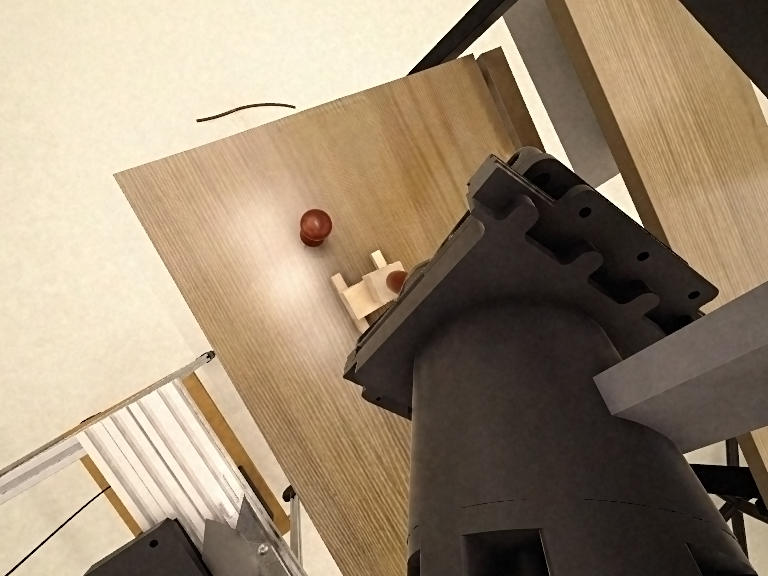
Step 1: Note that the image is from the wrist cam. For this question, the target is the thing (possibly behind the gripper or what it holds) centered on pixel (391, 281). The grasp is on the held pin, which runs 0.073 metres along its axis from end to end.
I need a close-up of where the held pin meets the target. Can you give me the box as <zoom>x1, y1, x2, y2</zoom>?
<zoom>330, 220, 430, 320</zoom>
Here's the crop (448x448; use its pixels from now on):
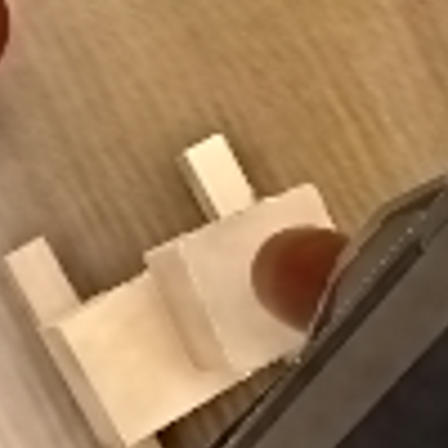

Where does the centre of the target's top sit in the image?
(276, 277)

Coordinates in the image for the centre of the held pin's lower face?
(293, 273)

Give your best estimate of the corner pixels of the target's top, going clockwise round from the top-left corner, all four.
(176, 241), (317, 179), (373, 311), (235, 377)

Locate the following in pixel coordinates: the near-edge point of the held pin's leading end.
(249, 281)

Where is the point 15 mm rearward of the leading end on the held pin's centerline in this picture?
(315, 280)

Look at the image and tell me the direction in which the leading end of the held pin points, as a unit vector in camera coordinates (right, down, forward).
[-0.22, -0.11, 0.97]

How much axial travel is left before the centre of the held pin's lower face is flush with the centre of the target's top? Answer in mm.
Unclear from this far: roughly 3 to 30 mm. A closer look would help.

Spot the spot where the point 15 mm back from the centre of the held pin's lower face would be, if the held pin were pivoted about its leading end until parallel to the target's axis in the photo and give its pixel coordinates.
(320, 267)

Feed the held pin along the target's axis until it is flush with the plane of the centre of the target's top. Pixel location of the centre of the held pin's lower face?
(278, 276)

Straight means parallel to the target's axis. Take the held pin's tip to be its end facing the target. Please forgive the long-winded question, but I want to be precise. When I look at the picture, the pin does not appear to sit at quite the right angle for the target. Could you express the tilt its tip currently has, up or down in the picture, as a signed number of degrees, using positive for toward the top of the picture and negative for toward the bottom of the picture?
+8°

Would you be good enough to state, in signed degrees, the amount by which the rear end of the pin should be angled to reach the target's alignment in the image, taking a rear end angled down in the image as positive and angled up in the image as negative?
-8°
